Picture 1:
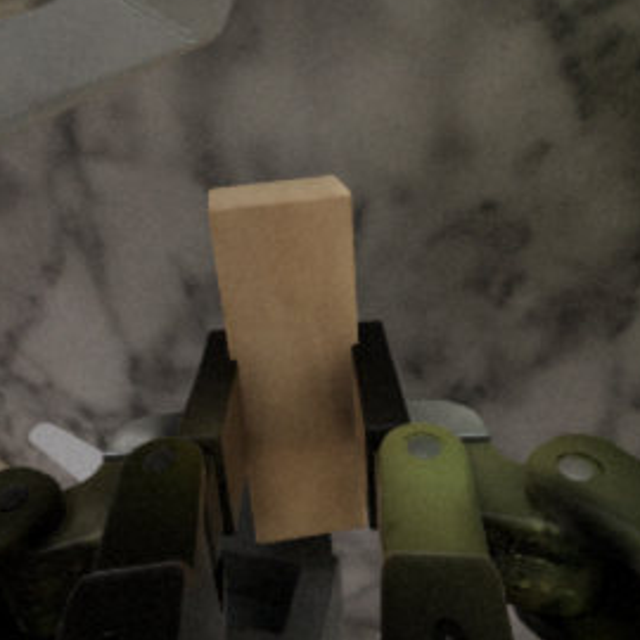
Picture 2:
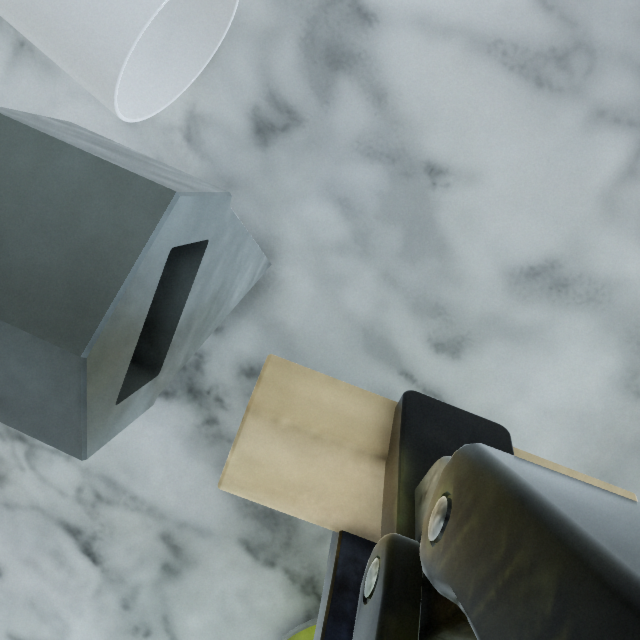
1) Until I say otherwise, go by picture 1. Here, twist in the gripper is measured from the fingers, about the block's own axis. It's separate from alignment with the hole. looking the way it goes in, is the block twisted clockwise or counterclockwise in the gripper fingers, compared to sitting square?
counterclockwise
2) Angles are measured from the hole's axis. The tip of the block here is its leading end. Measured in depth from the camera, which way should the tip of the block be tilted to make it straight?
Away from the camera
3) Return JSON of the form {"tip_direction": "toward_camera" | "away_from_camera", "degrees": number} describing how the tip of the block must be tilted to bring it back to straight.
{"tip_direction": "away_from_camera", "degrees": 6.3}
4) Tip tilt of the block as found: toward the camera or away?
As found, the tip is tilted 6.3° toward the camera.
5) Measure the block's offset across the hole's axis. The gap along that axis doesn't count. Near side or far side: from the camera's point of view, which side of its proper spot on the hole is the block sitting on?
Far side
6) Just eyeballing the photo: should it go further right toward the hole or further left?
It should go further left.
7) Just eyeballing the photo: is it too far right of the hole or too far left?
It's too far right.
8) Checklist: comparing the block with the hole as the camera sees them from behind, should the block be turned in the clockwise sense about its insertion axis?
Yes
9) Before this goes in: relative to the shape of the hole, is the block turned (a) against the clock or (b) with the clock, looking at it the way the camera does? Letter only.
a
